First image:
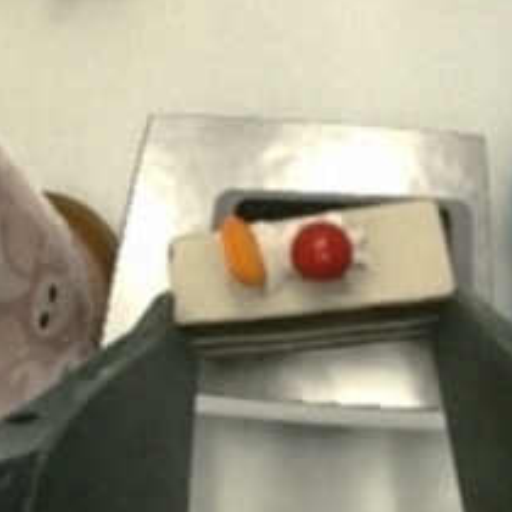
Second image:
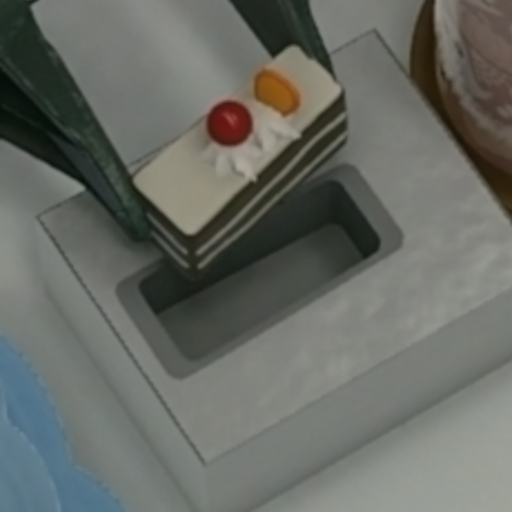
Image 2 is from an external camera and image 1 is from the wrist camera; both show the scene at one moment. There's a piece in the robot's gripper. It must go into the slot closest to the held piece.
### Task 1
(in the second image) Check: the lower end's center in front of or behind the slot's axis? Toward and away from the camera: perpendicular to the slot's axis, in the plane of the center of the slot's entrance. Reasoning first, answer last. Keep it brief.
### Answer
The second image: lower end at (243, 185), slot at (261, 267)
The first image: lower end at (308, 309), slot at (341, 244)
Let g be the gap along the axis, d the offset away from the second image's camera, and s the offset to the right in the second image
s ≈ -4.5 mm
In the second image it looks 24.2 mm out along the axis: 0.42 g + 0.91 d = 24.2
In the first image it looks -18.8 mm out along the axis: 0.39 g - 0.81 d + 0.44 s = -18.8
Solving: g = 6.2 mm, d = 23.7 mm
=> behind
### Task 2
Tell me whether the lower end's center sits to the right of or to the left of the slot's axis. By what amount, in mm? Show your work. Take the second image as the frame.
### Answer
Lower end at (243, 185), slot at (261, 267)
Gap along the axis ≈ 6.1 mm
Pushed straight in, it lands at (243, 194)
Its miss has a component of 15.3 px to the left
Scale that way ≈ 3.42 px/mm
Offset = 15.3 / 3.42 = 4.5 mm
=> 4.5 mm left
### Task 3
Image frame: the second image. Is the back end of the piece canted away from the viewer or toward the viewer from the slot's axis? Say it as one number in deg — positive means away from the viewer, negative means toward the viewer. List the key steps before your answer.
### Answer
If it were straight, the piece would be seen about 26° from end-on
It's seen about 24° from end-on
Its back end leans 26 - 24 = 2° toward the viewer, so its lower end points away from the viewer
=> -2
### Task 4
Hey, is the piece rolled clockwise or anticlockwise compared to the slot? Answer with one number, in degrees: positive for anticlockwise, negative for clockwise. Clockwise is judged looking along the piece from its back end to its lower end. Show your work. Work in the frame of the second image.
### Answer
Across its lower end, its midline runs from (162, 255) to (322, 115)
Matched to the slot, that would run from (148, 238) to (336, 132)
So it's rolled about 12° anticlockwise
=> 12
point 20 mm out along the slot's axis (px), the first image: (344, 216)
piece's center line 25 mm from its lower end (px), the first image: (309, 277)
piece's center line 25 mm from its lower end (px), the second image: (241, 149)
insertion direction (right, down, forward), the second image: [-0.07, 0.40, 0.91]
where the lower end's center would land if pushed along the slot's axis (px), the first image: (309, 315)
